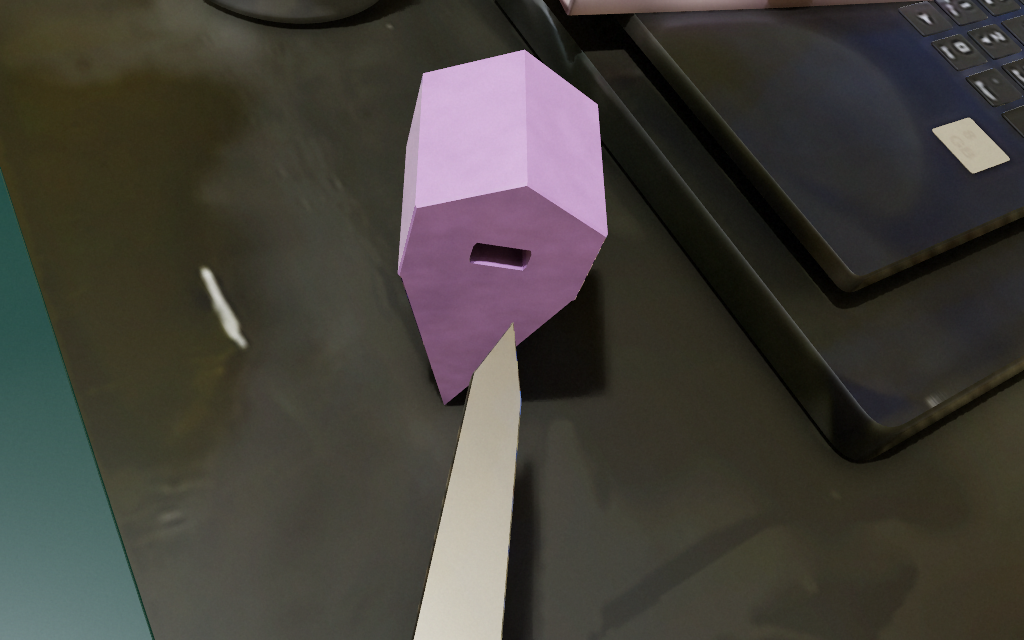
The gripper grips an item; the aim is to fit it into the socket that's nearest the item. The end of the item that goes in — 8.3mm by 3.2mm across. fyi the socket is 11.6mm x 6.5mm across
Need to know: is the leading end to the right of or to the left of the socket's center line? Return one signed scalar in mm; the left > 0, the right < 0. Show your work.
Leading end at (511, 325), socket at (500, 256)
Gap along the axis ≈ 18.5 mm
Pushed straight in, it lands at (510, 246)
Its miss has a component of 10.8 px to the right
Scale that way ≈ 5.12 px/mm
Offset = 10.8 / 5.12 = 2.1 mm
Final answer: -2.1

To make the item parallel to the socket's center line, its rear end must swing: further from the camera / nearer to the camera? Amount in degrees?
1° further

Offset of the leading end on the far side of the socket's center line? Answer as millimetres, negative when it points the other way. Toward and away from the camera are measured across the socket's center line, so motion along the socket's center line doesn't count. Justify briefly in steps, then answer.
Leading end at (511, 325), socket at (500, 256)
Gap along the axis ≈ 18.5 mm
Pushed straight in, it lands at (510, 246)
Its miss has a component of 10.3 px nearer to the camera
Scale that way ≈ 3.21 px/mm
Offset = 10.3 / 3.21 = 3.2 mm
Final answer: -3.2

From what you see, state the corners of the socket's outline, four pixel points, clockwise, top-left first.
(474, 242), (533, 251), (524, 270), (467, 262)

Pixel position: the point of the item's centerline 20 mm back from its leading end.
(488, 417)

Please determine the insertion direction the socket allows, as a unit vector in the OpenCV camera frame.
[-0.01, -0.82, 0.57]

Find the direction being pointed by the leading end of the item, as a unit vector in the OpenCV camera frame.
[0.20, -0.80, 0.57]
